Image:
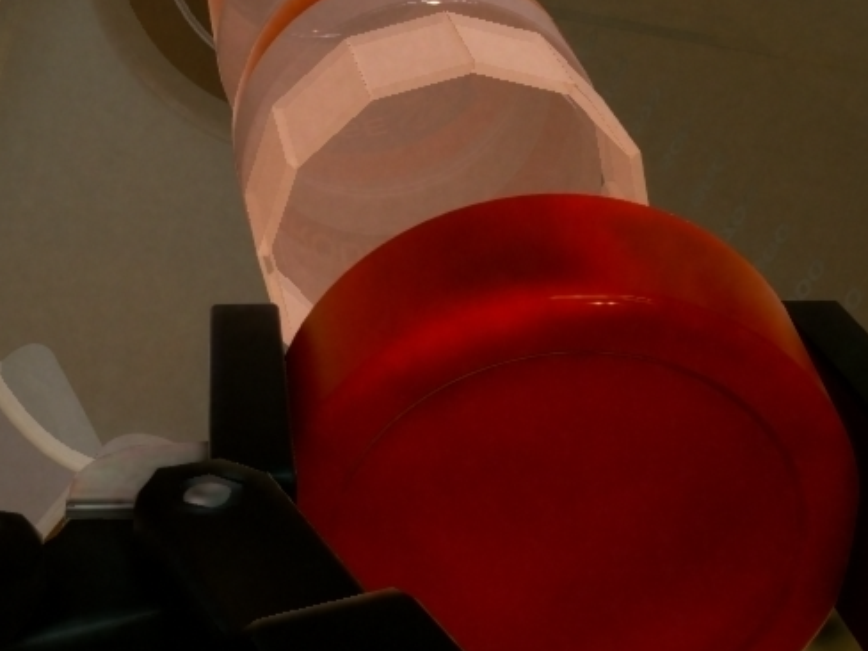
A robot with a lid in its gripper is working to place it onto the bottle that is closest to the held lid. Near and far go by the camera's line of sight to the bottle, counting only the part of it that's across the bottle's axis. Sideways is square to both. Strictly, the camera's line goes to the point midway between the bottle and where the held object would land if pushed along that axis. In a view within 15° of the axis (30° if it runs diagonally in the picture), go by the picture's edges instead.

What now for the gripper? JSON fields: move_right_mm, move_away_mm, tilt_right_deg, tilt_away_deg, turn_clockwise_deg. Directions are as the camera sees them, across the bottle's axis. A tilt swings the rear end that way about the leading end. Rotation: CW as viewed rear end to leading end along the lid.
{"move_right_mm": -0.2, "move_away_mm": -2.4, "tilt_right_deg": 5, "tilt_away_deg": 3, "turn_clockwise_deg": 0}
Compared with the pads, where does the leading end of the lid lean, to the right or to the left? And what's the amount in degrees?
2° right
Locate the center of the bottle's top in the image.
(458, 248)
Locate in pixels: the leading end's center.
(536, 427)
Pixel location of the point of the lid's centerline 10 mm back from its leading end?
(552, 488)
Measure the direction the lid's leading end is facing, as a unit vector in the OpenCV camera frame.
[0.00, -0.44, 0.90]
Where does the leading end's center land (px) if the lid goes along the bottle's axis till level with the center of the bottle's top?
(466, 263)
